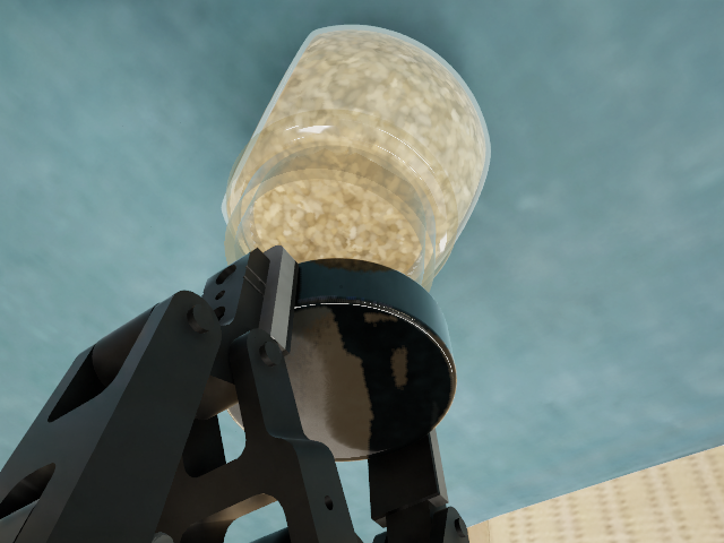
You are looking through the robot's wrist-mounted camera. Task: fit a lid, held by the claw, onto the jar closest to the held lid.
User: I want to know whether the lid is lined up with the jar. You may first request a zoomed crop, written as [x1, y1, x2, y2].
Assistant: [50, 0, 480, 430]
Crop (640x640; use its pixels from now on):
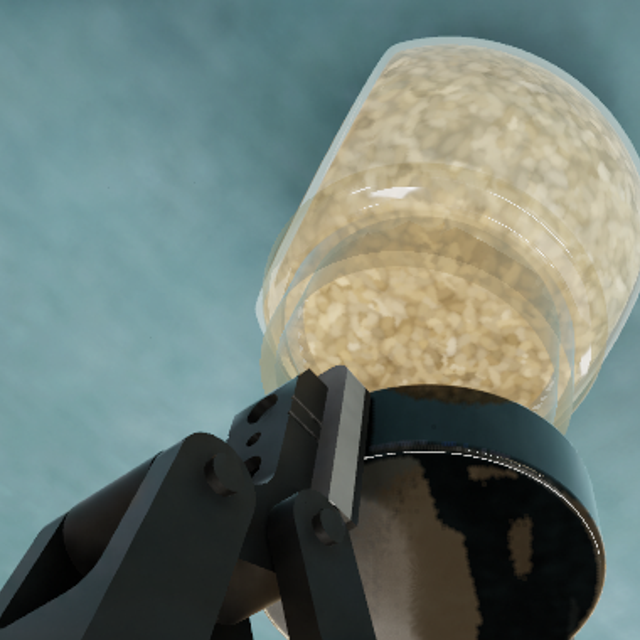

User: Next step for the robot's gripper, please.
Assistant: Tilt the lid's back end 7° left and 2° farther from the camera, pivoting on its leading end. Move the lid 8.8 mm left and 23.5 mm closer to the camera. Then push it straight on.

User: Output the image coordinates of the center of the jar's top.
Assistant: (414, 393)

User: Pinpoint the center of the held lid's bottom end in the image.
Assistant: (431, 513)

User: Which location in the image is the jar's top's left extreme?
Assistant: (258, 356)

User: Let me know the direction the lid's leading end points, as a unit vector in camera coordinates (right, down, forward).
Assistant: [-0.01, -0.60, 0.80]

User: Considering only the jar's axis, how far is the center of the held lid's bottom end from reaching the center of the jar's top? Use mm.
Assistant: 7.5 mm

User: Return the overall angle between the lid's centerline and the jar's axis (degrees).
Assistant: 8°
